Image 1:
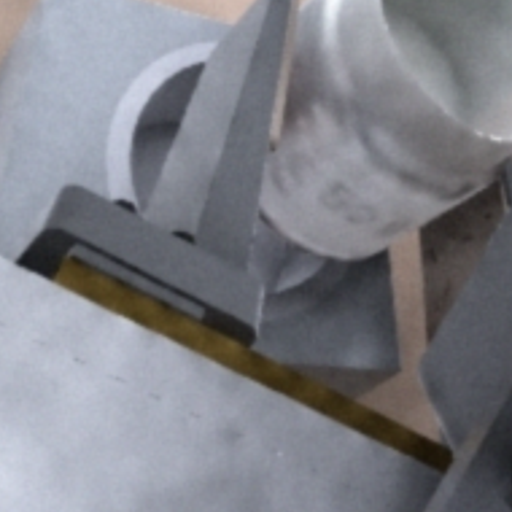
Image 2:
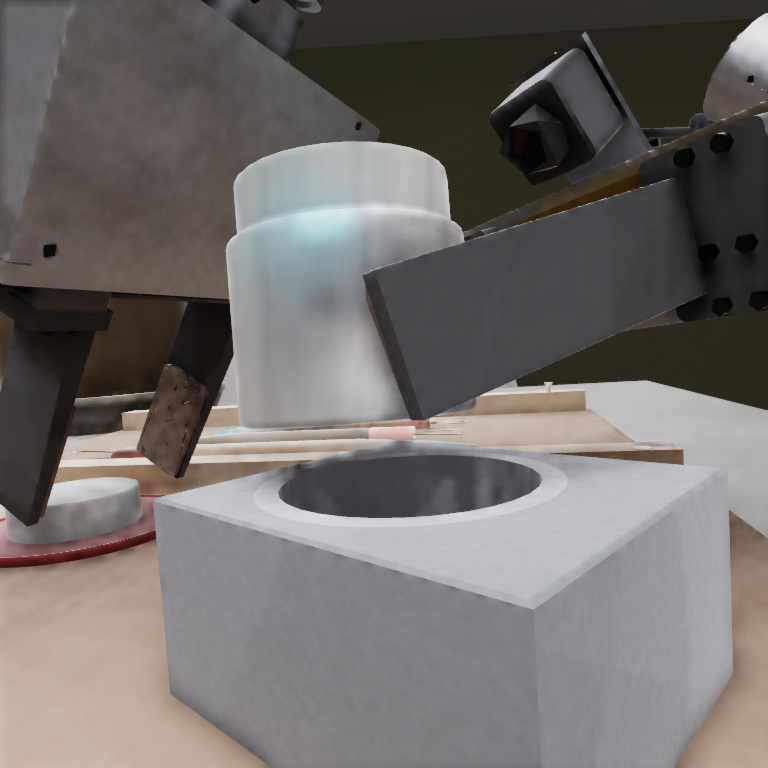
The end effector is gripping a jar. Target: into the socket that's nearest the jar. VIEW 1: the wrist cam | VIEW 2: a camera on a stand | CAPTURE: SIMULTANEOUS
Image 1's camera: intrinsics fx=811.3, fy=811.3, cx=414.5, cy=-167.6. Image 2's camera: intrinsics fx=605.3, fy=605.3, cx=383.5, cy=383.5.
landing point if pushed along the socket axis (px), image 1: [293, 168]
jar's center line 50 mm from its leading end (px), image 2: [341, 186]
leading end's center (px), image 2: [359, 417]
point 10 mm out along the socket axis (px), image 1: [268, 144]
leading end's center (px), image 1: [322, 142]

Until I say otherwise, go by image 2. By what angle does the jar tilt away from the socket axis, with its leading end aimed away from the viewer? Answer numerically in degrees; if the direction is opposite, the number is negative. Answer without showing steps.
-4

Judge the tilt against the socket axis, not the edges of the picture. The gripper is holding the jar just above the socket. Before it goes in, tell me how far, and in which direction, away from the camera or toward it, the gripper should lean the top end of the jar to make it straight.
4 degrees, toward the camera
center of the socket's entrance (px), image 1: [247, 165]
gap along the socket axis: 13 mm

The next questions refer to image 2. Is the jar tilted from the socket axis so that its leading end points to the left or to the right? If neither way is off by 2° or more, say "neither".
neither
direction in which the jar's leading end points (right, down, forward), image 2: [0.08, 1.00, -0.01]

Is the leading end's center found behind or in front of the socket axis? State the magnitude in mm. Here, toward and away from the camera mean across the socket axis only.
behind, 7 mm
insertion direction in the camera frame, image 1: [-0.57, 0.67, 0.49]
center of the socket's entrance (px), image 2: [408, 480]
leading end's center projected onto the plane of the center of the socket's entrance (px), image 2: [363, 475]
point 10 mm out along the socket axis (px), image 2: [405, 431]
